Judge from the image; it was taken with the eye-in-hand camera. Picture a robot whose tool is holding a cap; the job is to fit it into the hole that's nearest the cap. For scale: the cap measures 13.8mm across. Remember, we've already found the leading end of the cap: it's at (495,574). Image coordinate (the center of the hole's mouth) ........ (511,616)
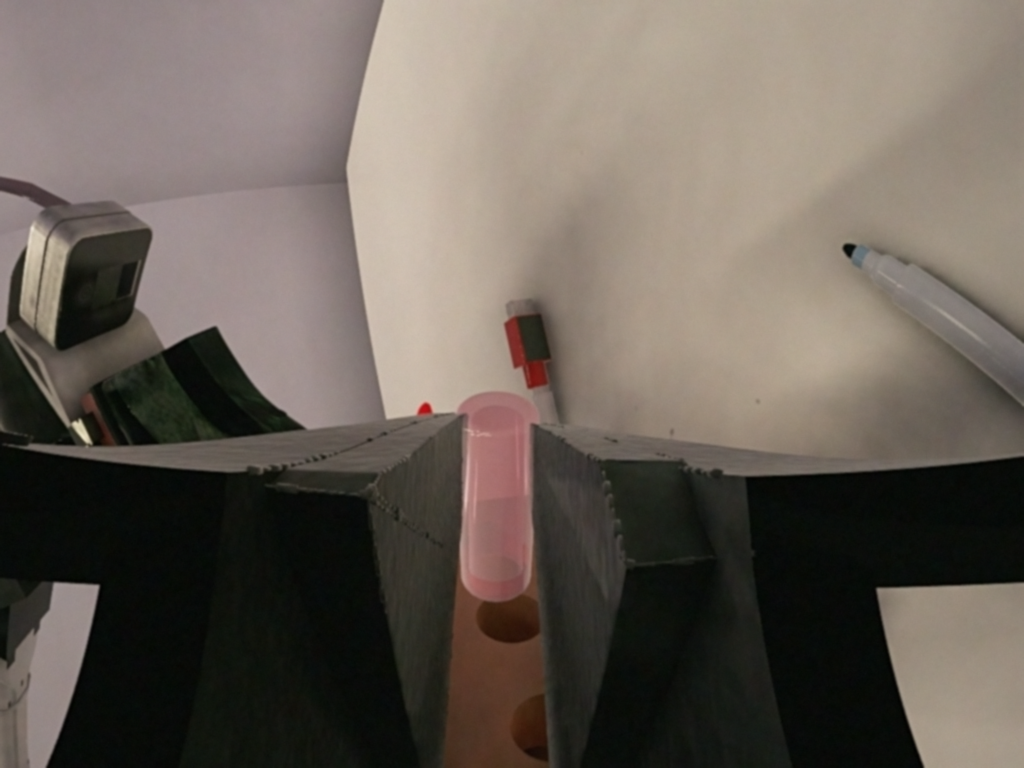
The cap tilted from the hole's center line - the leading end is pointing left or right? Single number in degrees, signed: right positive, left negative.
0
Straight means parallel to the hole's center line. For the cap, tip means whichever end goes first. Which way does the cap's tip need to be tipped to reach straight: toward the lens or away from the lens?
Toward the lens, by 7°.
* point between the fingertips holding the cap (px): (497,417)
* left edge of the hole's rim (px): (475,615)
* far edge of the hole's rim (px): (511,592)
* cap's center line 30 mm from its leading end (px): (496,456)
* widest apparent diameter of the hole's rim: 70 px
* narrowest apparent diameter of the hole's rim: 50 px
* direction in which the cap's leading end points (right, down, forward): [-0.03, 0.88, 0.48]
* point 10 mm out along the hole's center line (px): (512,585)
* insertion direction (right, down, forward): [-0.03, 0.93, 0.36]
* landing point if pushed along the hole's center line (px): (495,617)
